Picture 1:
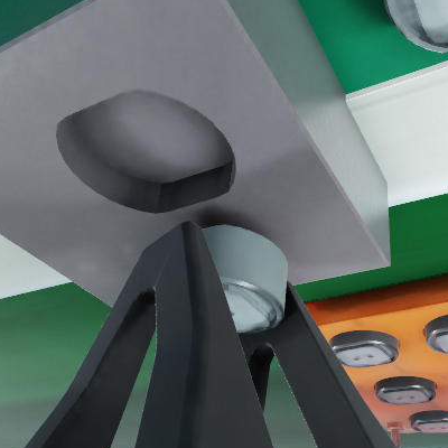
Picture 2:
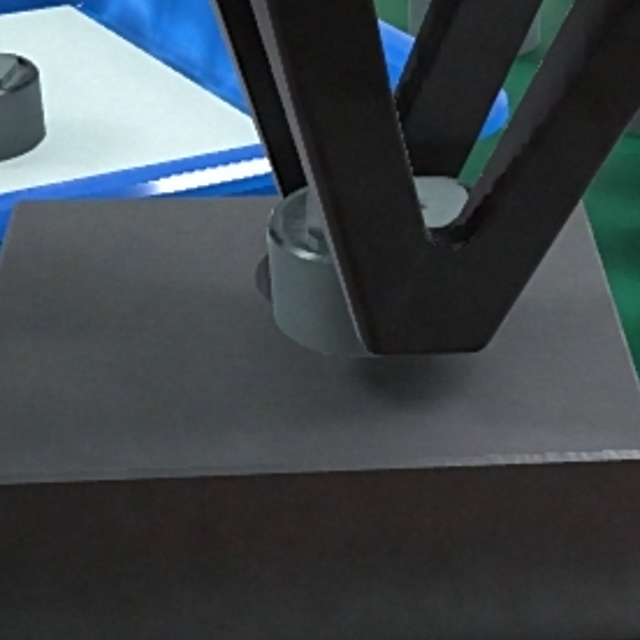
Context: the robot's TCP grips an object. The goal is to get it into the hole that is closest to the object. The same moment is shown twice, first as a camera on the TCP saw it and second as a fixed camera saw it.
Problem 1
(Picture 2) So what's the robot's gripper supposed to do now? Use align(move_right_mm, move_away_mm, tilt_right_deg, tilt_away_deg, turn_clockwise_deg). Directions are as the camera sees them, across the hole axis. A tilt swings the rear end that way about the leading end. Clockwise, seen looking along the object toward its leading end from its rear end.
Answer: align(-1.4, 26.4, 1, 1, 0)
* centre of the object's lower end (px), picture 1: [223, 258]
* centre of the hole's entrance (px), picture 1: [148, 159]
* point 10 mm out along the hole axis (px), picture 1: [138, 202]
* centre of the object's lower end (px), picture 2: [393, 315]
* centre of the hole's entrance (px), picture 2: [381, 273]
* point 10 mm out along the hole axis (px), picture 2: [378, 202]
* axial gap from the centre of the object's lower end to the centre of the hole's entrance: 6.0 mm
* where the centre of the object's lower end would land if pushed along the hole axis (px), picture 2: [395, 360]
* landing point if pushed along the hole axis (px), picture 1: [226, 235]
